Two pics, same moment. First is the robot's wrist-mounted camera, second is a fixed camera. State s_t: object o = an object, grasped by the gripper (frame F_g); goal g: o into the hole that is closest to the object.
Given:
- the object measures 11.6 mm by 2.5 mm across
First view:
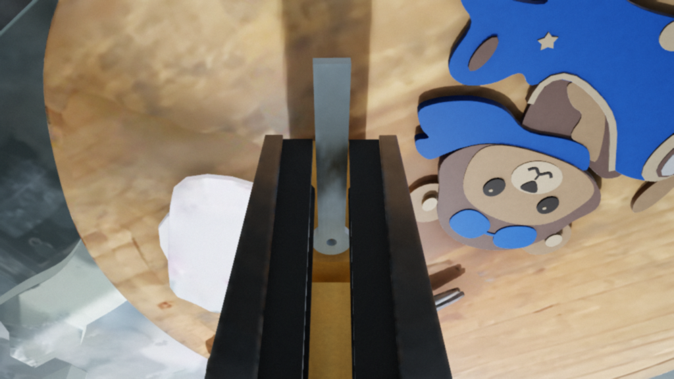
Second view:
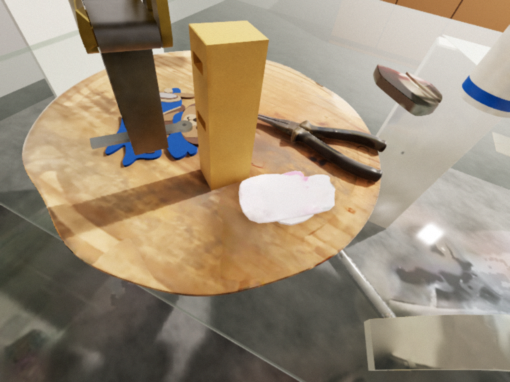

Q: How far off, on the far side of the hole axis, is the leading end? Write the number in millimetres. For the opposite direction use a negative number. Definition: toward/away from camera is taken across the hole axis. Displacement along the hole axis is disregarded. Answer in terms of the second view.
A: 1
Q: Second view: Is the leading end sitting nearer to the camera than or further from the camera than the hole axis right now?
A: further
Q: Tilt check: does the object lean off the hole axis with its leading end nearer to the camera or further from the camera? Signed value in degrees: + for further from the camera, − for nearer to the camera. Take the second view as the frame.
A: 1
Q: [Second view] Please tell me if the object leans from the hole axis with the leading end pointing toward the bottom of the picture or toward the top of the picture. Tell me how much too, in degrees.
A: 1° down
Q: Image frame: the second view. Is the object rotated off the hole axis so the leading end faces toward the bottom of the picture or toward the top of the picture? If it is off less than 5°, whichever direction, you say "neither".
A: neither
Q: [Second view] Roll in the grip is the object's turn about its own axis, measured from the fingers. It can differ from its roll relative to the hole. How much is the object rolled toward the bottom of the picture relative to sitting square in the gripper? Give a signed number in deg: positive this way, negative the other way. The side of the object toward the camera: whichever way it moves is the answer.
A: -2
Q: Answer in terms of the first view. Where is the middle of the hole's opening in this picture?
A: [330, 272]
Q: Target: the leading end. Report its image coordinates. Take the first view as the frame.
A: [331, 251]
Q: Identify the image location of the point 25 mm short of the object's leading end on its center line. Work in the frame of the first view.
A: [331, 193]
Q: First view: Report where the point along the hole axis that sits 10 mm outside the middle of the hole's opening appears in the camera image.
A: [330, 250]
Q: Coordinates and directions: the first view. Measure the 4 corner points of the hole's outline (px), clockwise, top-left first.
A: [303, 261], [357, 262], [358, 282], [302, 282]
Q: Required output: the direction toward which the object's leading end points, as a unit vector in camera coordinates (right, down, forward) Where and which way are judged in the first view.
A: [-0.01, 0.71, 0.70]
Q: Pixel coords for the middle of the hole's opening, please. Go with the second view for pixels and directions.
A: [201, 120]
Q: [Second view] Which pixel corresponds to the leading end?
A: [192, 124]
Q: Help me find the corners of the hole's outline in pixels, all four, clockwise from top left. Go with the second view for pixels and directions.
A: [197, 109], [205, 123], [205, 132], [197, 118]
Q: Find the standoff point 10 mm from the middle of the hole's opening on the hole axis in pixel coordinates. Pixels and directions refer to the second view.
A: [188, 123]
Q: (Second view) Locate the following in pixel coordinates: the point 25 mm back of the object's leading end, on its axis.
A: [157, 131]
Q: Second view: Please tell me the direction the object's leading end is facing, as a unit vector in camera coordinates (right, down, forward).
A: [0.88, -0.28, 0.39]
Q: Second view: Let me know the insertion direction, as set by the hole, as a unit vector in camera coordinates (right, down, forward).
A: [0.88, -0.30, 0.37]
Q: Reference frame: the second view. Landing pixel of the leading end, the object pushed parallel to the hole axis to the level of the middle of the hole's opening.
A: [201, 122]
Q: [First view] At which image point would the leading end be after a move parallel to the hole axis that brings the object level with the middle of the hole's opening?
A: [331, 267]
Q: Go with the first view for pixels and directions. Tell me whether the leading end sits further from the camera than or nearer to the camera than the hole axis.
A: further
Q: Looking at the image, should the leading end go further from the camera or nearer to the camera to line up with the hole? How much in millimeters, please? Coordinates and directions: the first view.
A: 2 mm nearer
